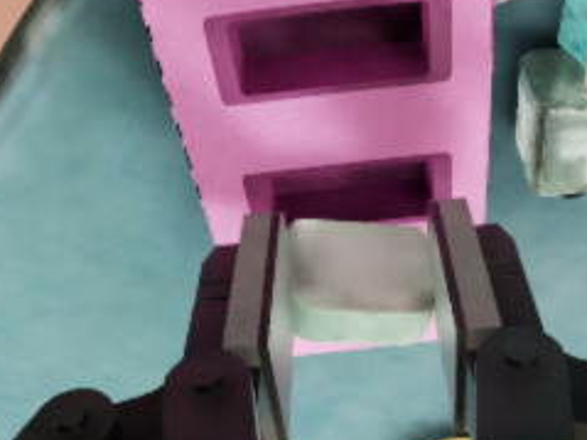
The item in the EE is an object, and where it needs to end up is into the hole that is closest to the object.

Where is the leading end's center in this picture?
(354, 239)
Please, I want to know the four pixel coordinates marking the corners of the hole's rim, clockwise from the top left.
(261, 179), (432, 160), (433, 214), (274, 232)
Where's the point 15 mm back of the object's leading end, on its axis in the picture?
(359, 300)
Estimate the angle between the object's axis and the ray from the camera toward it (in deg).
47
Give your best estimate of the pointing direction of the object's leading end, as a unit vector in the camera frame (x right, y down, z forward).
[-0.10, -0.75, 0.66]
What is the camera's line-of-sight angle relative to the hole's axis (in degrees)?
47
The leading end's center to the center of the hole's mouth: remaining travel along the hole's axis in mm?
8 mm
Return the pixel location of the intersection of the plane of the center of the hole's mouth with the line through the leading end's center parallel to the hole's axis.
(351, 207)
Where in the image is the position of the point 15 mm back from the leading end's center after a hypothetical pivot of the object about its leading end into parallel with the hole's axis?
(360, 302)
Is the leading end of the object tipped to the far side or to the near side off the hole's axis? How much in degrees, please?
2° to the far side
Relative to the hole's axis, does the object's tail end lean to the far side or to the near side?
Near side
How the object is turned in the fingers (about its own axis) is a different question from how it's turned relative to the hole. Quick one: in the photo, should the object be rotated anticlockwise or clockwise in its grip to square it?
It should be rotated anticlockwise in its grip.
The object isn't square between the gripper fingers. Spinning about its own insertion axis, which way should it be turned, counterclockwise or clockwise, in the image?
counterclockwise
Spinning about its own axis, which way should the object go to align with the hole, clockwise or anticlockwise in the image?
It should go anticlockwise.
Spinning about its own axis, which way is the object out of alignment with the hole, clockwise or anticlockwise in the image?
It's out clockwise.
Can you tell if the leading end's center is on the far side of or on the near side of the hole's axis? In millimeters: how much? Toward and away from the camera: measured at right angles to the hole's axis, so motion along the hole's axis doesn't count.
3 mm to the far side
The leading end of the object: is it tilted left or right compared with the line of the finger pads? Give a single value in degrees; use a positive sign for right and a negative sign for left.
-1
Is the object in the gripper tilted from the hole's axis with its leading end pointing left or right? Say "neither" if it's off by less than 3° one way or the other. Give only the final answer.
neither
